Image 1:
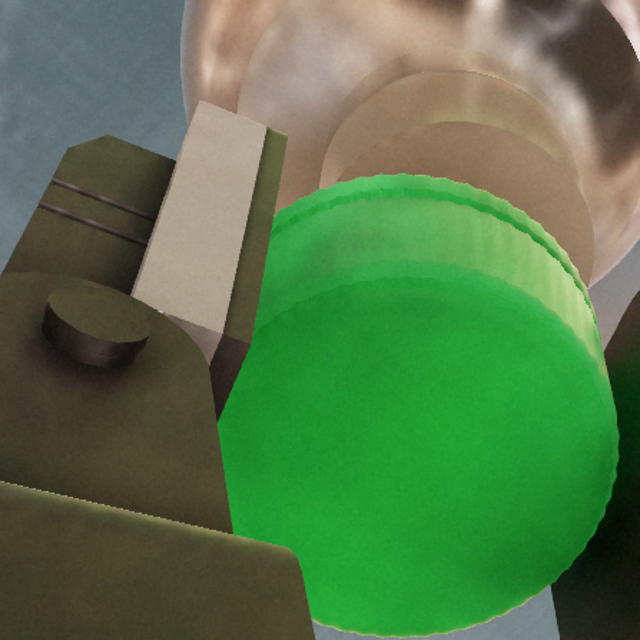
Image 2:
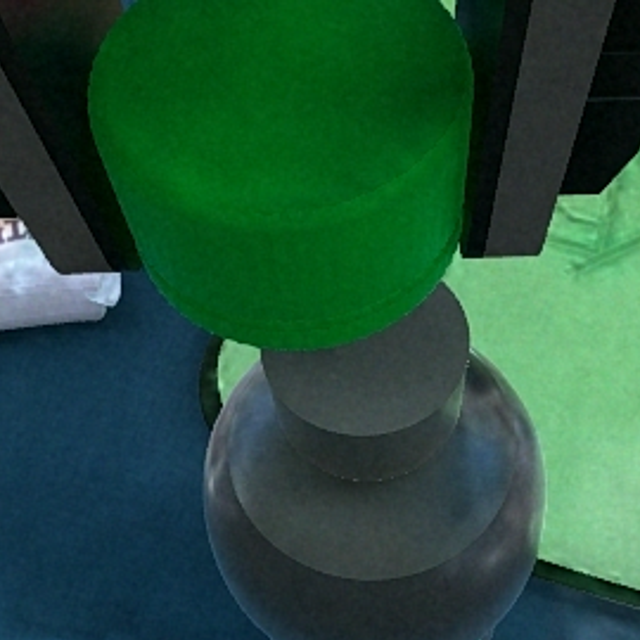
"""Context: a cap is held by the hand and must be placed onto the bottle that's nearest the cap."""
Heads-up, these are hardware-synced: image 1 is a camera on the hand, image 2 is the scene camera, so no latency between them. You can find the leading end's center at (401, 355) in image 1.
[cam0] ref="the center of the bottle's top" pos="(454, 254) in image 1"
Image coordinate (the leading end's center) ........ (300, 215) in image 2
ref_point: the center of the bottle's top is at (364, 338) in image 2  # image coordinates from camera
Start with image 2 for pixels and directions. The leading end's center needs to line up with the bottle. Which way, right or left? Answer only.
right
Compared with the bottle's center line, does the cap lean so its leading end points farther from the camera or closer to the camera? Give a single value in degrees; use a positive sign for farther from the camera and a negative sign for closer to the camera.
-1
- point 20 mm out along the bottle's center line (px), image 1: (463, 355)
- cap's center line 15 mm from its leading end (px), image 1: (404, 451)
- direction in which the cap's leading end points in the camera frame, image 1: [-0.05, -0.43, 0.90]
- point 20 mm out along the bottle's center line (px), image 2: (358, 234)
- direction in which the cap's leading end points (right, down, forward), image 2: [0.03, 0.43, 0.90]
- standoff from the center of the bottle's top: 23.5 mm
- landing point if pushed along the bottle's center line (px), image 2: (320, 342)
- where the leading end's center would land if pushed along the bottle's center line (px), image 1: (399, 235)
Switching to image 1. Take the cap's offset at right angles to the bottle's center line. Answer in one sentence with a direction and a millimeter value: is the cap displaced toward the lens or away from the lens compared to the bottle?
It is displaced 2.1 mm toward the lens.
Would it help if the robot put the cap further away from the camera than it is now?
Yes
